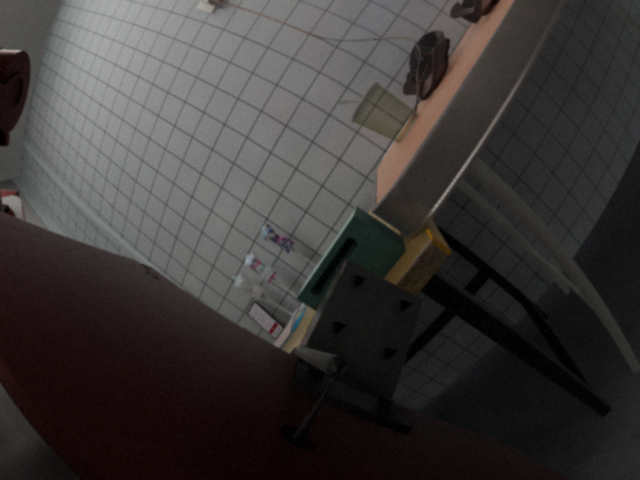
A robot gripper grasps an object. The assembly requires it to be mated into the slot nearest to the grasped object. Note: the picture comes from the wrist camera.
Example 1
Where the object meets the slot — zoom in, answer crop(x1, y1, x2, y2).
crop(280, 190, 430, 340)
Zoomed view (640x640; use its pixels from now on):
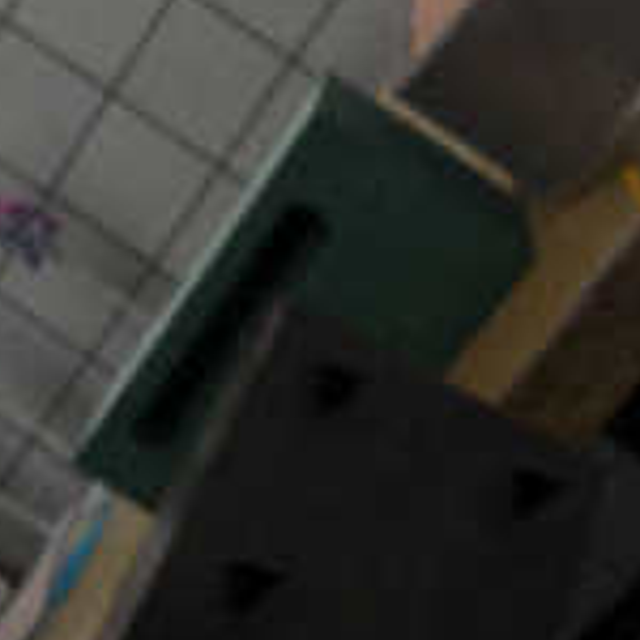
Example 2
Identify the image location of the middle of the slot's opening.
(226, 335)
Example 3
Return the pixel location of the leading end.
(223, 442)
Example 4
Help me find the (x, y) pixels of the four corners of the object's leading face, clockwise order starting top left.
(268, 311), (311, 334), (180, 562), (140, 541)
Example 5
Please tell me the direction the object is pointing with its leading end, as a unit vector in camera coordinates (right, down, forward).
[0.15, -0.14, 0.98]
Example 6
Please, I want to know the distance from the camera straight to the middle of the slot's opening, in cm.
31.3 cm
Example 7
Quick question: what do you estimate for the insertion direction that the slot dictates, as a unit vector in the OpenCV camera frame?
[0.20, -0.32, 0.93]
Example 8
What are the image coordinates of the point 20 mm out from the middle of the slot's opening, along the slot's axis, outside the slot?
(213, 369)
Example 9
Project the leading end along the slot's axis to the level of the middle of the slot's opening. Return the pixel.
(244, 376)
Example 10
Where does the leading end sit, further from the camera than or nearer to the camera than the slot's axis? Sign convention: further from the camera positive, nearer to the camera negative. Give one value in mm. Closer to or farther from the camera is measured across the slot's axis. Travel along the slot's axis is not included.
10
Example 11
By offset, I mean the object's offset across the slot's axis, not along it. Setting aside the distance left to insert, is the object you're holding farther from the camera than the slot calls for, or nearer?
Farther
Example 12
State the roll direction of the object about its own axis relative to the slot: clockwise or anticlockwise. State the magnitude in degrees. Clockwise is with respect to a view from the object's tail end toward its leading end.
anticlockwise, 6.1 deg
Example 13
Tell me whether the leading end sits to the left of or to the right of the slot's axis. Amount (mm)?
right, 8 mm
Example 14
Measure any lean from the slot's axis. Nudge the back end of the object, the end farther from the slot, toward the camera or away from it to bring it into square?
Away from it
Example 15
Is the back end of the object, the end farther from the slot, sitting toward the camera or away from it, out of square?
Toward the camera
